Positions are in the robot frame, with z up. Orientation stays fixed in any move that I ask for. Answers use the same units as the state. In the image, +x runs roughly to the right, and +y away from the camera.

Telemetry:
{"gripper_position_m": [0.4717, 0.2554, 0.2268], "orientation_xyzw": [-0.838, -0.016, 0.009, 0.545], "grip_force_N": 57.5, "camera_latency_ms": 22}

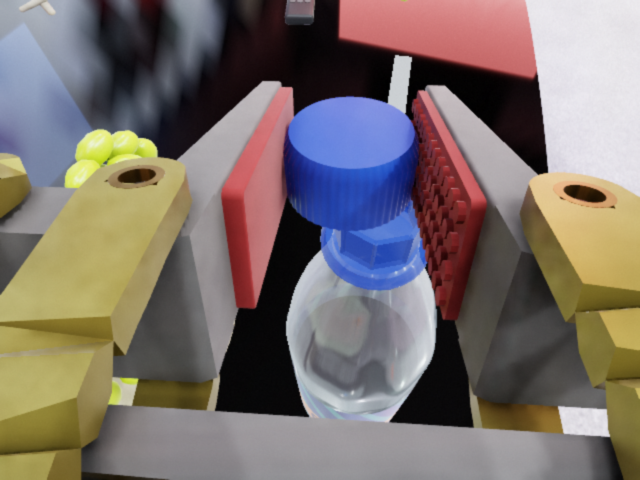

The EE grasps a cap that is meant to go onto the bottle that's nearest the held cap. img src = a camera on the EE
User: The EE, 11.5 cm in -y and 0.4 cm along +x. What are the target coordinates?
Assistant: [0.4757, 0.1404, 0.2268]
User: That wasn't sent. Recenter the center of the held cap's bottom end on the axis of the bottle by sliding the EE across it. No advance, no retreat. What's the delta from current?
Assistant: [0.0087, 0.0002, 0.0000]
